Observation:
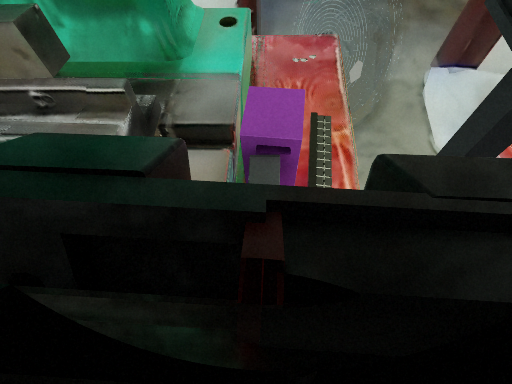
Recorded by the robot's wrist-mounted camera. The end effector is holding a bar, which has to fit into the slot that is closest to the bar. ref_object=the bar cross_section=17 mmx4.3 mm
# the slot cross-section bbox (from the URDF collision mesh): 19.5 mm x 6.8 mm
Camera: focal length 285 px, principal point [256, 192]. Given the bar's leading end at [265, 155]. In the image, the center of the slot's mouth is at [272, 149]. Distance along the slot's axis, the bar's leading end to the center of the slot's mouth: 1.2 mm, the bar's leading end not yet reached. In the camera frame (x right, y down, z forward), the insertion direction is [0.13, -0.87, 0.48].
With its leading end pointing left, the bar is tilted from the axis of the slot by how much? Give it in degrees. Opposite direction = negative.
5.3
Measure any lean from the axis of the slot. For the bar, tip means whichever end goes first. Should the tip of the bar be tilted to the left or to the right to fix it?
The tip should be tilted to the right.
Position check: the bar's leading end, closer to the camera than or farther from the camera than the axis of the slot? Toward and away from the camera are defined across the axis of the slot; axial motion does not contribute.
farther
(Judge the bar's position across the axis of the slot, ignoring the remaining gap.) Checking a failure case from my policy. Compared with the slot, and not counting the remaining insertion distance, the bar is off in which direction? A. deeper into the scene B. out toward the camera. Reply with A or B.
A
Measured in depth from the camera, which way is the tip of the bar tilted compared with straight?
Toward the camera
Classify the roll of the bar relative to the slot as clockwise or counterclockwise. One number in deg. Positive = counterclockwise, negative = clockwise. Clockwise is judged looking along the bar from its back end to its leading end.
2.2
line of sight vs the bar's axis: 67.6 degrees
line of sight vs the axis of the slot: 52.7 degrees
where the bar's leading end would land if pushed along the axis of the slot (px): [265, 153]
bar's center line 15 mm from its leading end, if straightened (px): [261, 177]
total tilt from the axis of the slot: 14.6 degrees
